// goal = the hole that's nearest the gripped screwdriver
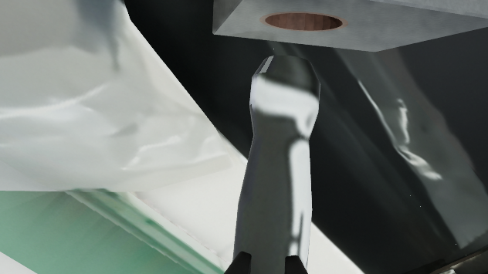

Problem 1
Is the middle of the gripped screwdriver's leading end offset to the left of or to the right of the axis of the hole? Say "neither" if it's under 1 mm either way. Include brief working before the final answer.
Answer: Leading end at (287, 62), hole at (303, 22)
Gap along the axis ≈ 11.7 mm
Pushed straight in, it lands at (290, 22)
Its miss has a component of 13.4 px left
Scale that way ≈ 3.46 px/mm
Offset = 13.4 / 3.46 = 3.9 mm
=> left

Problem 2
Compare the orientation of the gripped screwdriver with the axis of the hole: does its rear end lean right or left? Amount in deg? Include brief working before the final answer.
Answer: Leading end at (287, 62)
50 mm back along its center line: (272, 236)
If it were straight, that would be at (278, 229)
The difference has a component of 4.4 px left
At about 3.42 px/mm, that's 4.4 / 3.42 = 1.3 mm
Its rear end leans asin(1.3 / 50) = 1° that way, so its leading end points right
=> 1° left

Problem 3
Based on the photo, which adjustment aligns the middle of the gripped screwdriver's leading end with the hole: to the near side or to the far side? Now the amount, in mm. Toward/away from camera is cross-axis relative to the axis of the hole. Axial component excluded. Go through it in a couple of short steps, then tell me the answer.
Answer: Leading end at (287, 62), hole at (303, 22)
Gap along the axis ≈ 11.7 mm
Pushed straight in, it lands at (290, 22)
Its miss has a component of 0.1 px to the far side
Scale that way ≈ 0.77 px/mm
Offset = 0.1 / 0.77 = 0.1 mm
=> 0.1 mm to the near side

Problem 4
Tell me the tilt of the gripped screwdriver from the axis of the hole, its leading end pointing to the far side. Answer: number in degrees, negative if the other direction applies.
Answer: 10
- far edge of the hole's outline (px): (302, 30)
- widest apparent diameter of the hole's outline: 78 px
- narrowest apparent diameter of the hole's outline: 17 px
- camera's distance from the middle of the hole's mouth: 11.6 cm
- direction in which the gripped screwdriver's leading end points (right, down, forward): [0.09, -0.99, 0.09]
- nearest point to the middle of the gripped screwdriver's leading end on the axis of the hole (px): (301, 63)
